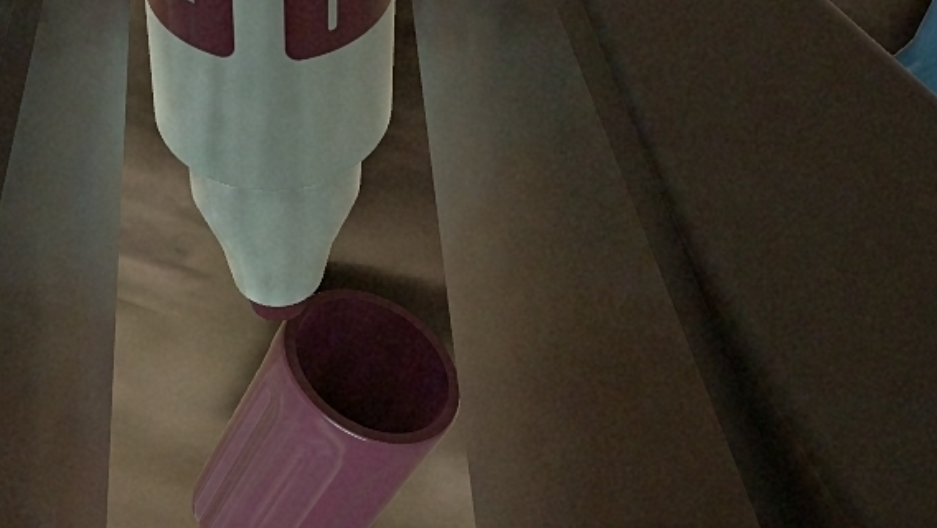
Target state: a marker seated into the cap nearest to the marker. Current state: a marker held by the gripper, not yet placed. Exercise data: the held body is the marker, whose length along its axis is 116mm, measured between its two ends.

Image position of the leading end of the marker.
(279,309)

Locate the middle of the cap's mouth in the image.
(373,364)

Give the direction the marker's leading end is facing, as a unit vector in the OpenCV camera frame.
[-0.06, 0.72, 0.69]

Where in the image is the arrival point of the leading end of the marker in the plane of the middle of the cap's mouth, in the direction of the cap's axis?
(266,330)

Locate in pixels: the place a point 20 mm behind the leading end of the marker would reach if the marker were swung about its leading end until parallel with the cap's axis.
(380,143)

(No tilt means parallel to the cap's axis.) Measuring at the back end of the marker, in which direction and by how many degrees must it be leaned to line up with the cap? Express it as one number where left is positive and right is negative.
-19°

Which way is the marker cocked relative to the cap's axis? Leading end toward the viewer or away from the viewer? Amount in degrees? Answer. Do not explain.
15° away

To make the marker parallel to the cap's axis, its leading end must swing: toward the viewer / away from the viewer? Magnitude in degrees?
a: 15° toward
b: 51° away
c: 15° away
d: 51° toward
a

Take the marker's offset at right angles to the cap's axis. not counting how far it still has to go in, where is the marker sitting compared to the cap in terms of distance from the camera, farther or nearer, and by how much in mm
nearer, 3.6 mm
